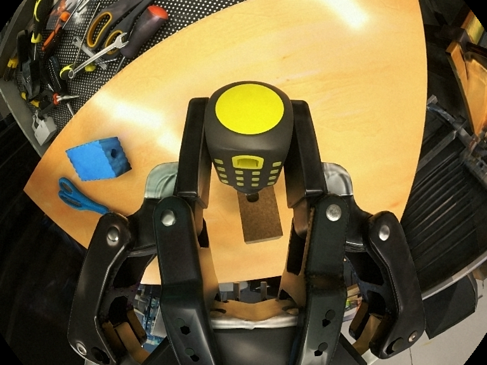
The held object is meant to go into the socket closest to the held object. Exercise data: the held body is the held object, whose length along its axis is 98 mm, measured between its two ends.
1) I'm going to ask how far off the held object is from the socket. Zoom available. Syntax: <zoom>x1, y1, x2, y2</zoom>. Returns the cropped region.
<zoom>210, 150, 310, 250</zoom>
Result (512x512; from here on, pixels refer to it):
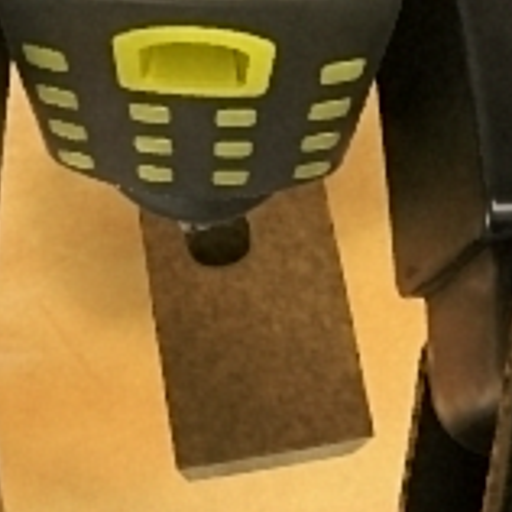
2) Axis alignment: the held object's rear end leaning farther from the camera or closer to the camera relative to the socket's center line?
Closer
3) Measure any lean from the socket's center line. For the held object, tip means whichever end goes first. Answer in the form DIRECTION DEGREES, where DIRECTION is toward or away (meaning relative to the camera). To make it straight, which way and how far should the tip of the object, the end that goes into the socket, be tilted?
toward 2
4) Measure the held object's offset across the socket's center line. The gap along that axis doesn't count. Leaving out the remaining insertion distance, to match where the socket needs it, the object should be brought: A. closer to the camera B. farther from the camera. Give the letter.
B
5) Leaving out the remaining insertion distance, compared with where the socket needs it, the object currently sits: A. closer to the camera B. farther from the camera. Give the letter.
A
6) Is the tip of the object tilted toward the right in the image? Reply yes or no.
no
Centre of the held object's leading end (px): [195, 223]
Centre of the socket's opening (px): [218, 235]
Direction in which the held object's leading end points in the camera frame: [0.01, 0.33, 0.94]
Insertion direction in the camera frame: [0.07, 0.36, 0.93]
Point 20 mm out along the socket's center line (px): [214, 197]
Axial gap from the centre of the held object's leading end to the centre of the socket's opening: 27 mm
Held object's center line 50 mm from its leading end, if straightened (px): [169, 73]
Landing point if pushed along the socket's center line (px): [202, 271]
